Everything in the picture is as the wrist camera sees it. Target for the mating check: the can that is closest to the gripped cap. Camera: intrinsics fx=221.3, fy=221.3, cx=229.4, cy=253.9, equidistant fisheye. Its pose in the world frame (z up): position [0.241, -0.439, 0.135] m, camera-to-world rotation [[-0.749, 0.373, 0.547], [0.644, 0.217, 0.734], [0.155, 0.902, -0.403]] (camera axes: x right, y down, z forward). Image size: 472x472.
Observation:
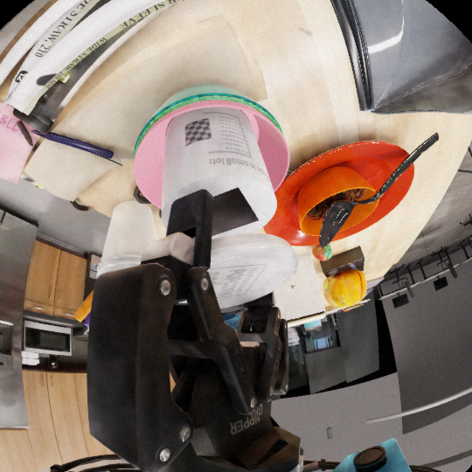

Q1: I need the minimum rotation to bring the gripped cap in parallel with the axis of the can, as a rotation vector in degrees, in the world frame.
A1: [-2, 7, 0]
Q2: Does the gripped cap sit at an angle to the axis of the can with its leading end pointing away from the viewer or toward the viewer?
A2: away
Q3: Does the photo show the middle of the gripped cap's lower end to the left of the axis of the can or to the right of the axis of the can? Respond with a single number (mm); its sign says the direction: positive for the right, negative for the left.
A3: -0.6
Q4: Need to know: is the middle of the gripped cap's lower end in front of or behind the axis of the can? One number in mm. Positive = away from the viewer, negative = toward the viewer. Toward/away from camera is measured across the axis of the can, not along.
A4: 1.2
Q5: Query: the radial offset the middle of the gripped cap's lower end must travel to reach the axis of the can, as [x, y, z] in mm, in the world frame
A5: [-1.2, -0.6, 0.0]
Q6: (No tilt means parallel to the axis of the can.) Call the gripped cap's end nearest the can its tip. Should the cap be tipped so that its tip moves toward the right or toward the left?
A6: Its tip should move toward the right.
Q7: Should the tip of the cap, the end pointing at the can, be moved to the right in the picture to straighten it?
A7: Yes
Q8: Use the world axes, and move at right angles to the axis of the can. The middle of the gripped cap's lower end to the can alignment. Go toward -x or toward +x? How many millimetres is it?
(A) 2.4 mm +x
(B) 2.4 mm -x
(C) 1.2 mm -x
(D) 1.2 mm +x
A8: C
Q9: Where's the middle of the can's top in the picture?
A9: (220, 216)
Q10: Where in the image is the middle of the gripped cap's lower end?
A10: (228, 274)
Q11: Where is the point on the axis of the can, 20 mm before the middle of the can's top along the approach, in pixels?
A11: (224, 244)
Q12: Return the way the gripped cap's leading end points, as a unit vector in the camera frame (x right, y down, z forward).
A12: [-0.22, -0.84, 0.50]
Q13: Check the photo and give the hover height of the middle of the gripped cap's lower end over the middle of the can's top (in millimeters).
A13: 38.5
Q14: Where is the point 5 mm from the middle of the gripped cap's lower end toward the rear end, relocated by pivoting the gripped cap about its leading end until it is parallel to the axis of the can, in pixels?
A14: (229, 282)
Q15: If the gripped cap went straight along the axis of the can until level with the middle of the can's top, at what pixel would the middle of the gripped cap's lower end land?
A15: (219, 218)
